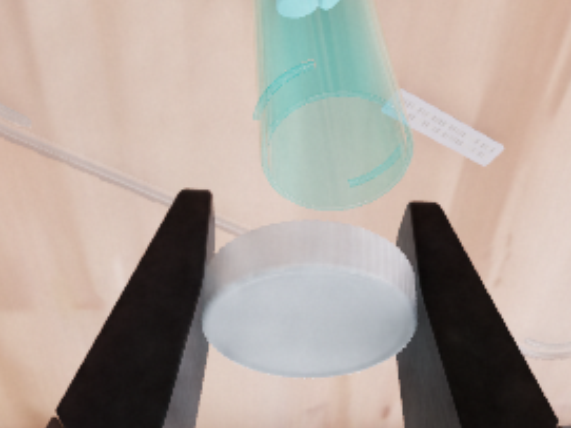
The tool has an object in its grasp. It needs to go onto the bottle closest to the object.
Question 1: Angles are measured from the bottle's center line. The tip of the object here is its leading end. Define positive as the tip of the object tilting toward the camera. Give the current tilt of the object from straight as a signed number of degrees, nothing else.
5

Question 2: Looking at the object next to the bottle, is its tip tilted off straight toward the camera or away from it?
Its tip is tilted off toward the camera.

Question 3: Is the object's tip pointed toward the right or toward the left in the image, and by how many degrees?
Toward the right, 5°

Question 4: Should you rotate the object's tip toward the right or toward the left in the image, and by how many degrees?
Toward the left, 5°

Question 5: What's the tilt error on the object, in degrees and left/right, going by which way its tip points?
5° right

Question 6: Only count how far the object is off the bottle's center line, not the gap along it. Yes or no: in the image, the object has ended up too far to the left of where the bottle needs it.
Yes

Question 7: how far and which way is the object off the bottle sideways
6.2 mm left

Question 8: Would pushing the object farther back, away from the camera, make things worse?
No

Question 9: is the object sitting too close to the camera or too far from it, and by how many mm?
too close to the camera, 1.0 mm
